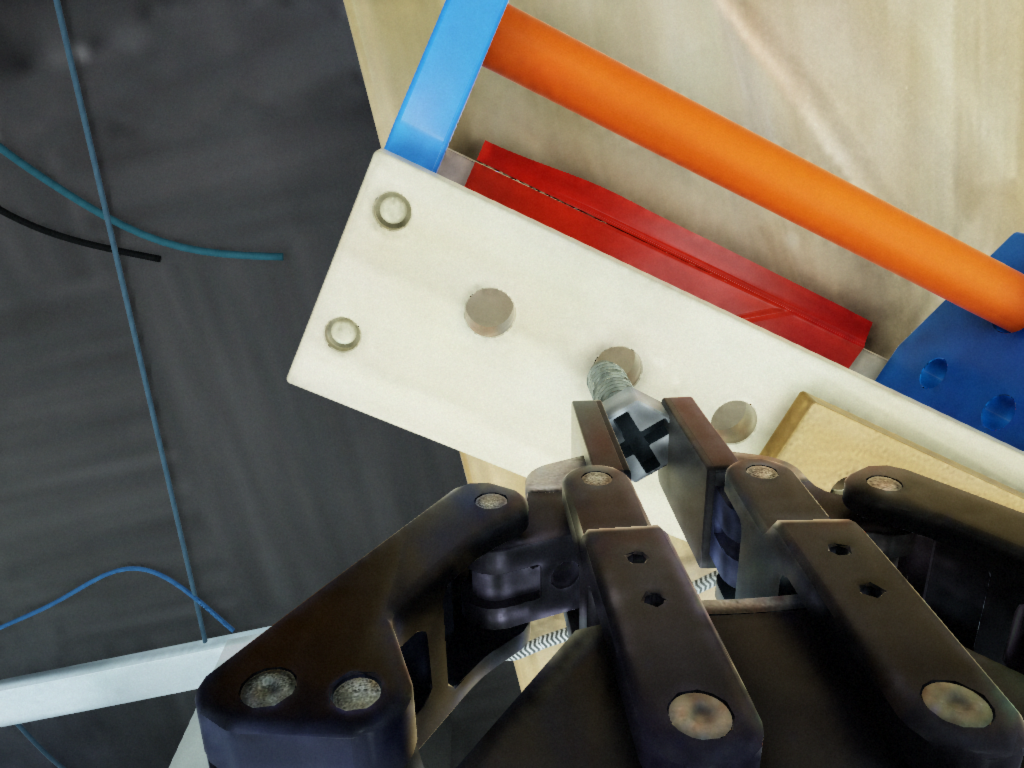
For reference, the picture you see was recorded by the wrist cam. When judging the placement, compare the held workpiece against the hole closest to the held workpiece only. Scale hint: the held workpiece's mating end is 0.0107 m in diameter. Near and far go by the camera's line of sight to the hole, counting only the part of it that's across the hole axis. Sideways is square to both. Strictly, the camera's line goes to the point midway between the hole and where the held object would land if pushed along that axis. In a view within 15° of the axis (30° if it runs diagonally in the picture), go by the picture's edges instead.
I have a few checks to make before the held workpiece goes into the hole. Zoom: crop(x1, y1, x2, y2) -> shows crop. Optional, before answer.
crop(550, 310, 690, 450)
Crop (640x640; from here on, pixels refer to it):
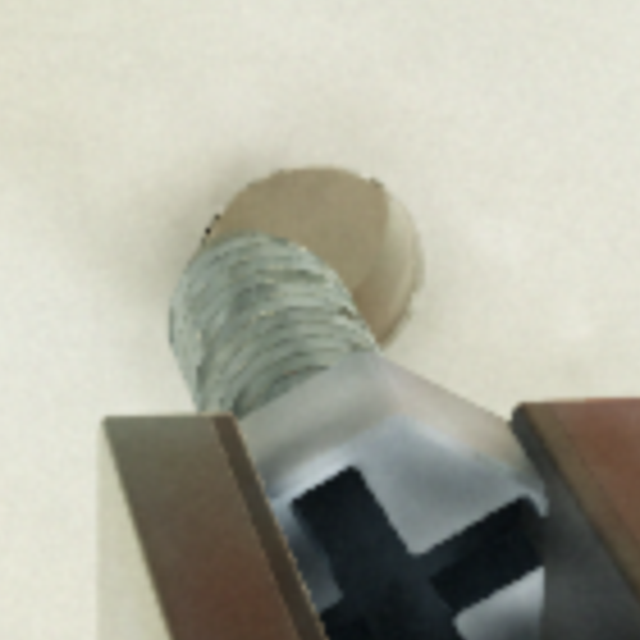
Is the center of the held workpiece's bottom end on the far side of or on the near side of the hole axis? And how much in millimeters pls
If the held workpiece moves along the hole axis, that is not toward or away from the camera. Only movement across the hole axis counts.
2.3 mm to the near side
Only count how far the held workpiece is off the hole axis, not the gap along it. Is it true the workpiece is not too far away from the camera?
Yes
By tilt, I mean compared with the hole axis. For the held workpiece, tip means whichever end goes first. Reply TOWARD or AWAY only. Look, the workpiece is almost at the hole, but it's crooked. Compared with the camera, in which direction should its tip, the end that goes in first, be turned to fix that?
TOWARD
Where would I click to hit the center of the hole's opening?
(309, 274)
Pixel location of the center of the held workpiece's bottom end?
(239, 281)
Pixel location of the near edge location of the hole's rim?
(264, 180)
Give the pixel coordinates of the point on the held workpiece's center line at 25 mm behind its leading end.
(306, 420)
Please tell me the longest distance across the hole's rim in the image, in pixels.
224
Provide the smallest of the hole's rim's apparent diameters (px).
202
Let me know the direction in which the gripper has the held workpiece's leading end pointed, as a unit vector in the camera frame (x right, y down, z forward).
[-0.03, -0.32, 0.95]
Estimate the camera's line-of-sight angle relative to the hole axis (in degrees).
23
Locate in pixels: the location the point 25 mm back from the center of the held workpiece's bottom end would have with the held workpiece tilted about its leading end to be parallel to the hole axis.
(310, 437)
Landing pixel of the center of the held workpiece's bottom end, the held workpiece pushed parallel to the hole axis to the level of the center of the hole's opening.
(234, 272)
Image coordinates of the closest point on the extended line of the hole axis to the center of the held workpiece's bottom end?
(314, 284)
